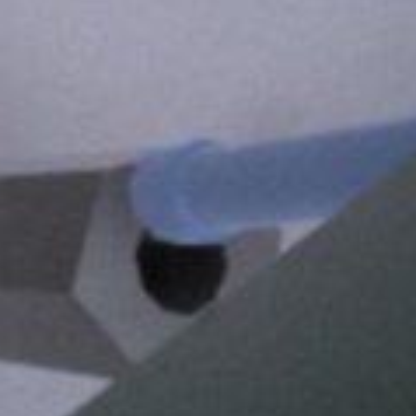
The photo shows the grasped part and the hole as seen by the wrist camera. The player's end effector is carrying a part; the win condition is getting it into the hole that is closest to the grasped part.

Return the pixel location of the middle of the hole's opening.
[180, 262]
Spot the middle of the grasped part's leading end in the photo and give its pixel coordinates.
[168, 195]
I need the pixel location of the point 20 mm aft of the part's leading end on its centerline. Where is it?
[291, 180]
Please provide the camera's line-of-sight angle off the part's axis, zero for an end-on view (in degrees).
23
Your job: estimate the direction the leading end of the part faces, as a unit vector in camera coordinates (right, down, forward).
[-0.36, 0.07, 0.93]
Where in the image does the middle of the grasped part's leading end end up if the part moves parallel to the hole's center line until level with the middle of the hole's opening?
[142, 196]
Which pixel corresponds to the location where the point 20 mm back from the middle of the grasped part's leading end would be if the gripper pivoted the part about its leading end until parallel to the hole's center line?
[317, 190]
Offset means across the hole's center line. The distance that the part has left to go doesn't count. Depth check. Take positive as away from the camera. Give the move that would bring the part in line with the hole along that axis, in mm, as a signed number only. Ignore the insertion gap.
+3.3
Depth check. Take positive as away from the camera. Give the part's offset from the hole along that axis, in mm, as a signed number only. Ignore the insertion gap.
-3.3
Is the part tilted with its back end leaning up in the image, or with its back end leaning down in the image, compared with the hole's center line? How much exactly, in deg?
2 deg up
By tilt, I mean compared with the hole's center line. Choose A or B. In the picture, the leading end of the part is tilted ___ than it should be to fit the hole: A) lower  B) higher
A
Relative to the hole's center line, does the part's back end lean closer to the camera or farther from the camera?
Closer
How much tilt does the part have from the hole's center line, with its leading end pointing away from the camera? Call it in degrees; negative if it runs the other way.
5
